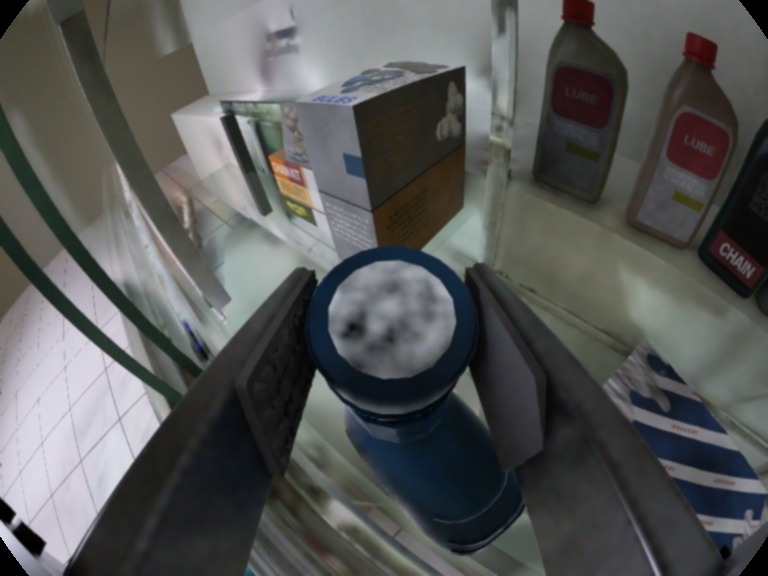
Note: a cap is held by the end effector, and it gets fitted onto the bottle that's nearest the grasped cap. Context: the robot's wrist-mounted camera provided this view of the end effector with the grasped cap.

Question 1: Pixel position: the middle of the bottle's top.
(394, 372)

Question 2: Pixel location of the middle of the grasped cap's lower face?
(391, 348)

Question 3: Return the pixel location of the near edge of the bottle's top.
(406, 426)

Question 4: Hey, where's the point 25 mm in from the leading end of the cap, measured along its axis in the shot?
(391, 315)

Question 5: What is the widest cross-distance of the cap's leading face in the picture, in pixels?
143 px

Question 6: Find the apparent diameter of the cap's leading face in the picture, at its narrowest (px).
136 px

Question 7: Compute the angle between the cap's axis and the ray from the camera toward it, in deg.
17°

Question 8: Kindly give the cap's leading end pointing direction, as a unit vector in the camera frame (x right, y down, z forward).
[0.02, 0.46, 0.89]

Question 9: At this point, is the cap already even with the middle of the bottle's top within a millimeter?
No

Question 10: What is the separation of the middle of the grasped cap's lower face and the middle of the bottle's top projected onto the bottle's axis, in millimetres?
9.7 mm

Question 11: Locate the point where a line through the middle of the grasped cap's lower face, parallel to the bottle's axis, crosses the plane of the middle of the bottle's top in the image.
(395, 363)

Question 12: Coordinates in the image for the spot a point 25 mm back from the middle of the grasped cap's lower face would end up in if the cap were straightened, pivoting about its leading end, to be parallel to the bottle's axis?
(380, 294)

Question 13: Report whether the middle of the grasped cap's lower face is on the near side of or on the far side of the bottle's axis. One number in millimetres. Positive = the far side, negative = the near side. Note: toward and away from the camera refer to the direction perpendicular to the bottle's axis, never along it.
+3.2

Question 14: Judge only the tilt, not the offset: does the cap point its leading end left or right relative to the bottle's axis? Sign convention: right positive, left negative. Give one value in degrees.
-3

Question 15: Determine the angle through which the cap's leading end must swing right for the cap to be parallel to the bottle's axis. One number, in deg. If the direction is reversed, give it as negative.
+3

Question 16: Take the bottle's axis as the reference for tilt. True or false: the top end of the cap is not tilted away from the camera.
True

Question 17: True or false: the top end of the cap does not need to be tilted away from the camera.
False
